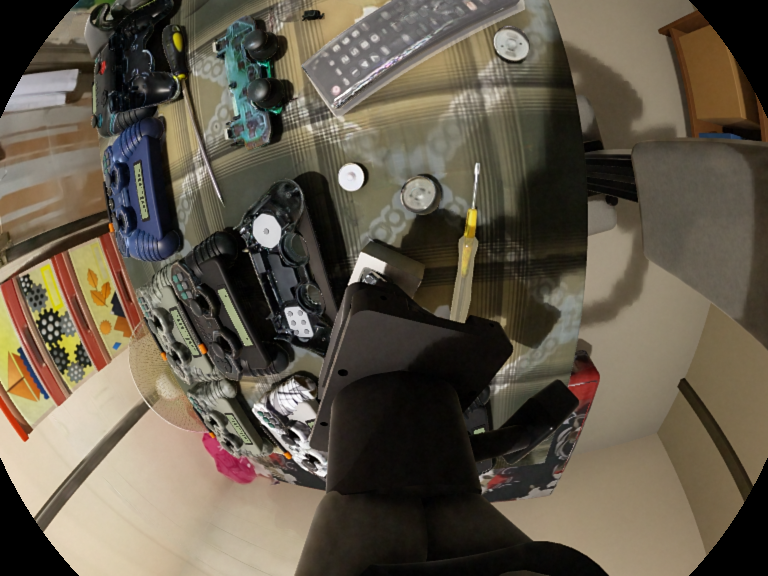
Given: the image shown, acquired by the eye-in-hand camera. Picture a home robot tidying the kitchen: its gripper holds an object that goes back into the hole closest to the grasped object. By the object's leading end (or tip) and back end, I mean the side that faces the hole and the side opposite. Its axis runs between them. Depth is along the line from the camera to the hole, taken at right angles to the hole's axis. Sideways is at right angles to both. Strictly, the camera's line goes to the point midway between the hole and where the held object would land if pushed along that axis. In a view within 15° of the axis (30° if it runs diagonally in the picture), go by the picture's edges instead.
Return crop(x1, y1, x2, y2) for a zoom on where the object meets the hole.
crop(340, 240, 440, 340)
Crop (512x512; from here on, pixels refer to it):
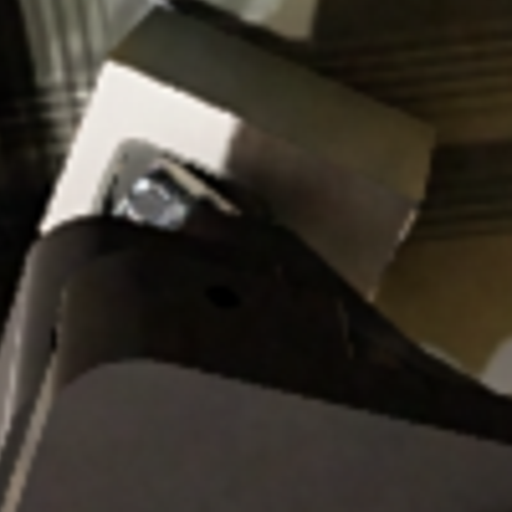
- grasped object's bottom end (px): (192, 218)
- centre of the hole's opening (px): (181, 212)
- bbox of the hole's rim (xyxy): [93, 136, 271, 286]
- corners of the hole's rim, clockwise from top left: (128, 136), (271, 201), (232, 286), (93, 223)
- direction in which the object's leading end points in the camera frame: [0.20, -0.40, 0.89]
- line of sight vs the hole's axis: 25.9°
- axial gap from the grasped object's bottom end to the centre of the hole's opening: 0.4 mm
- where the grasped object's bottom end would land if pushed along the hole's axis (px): (193, 217)
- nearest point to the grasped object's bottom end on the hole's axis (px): (180, 213)

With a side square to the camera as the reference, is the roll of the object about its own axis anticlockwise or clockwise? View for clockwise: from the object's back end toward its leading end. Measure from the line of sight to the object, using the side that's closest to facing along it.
clockwise

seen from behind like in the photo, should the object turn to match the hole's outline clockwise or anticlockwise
anticlockwise

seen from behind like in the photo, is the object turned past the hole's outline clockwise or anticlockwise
clockwise
